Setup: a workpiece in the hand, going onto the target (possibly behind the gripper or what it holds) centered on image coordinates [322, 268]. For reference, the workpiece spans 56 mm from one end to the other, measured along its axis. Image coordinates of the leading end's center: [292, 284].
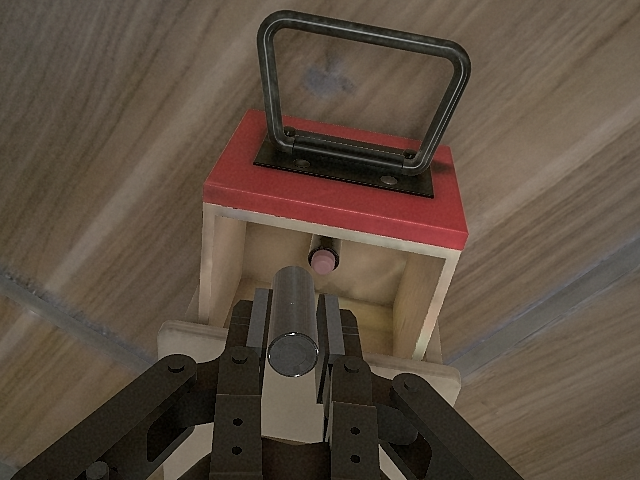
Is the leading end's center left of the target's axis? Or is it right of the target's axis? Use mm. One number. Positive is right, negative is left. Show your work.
Leading end at [292, 284], target at [322, 268]
Gap along the axis ≈ 28.2 mm
Pushed straight on, it lands at [300, 248]
Its miss has a component of 24.6 px left
Scale that way ≈ 2.06 px/mm
Offset = 24.6 / 2.06 = 11.9 mm
Final answer: -11.9

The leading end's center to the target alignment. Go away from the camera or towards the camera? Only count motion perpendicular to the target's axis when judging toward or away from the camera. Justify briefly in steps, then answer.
Leading end at [292, 284], target at [322, 268]
Gap along the axis ≈ 28.2 mm
Pushed straight on, it lands at [300, 248]
Its miss has a component of 15.8 px towards the camera
Scale that way ≈ 1.66 px/mm
Offset = 15.8 / 1.66 = 9.5 mm
Final answer: away

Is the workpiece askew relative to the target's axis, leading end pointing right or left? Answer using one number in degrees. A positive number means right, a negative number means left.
-6

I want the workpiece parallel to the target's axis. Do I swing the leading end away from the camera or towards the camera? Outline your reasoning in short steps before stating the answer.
Leading end at [292, 284]
50 mm back along its center line: [292, 346]
If it were straight, that would be at [273, 370]
The difference has a component of 23.5 px towards the camera
At about 1.94 px/mm, that's 23.5 / 1.94 = 12.1 mm
Its rear end leans asin(12.1 / 50) = 14° that way, so its leading end points away from the camera
Final answer: towards

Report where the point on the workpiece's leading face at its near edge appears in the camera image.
[295, 265]

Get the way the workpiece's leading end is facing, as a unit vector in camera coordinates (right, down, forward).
[-0.05, -0.36, 0.93]
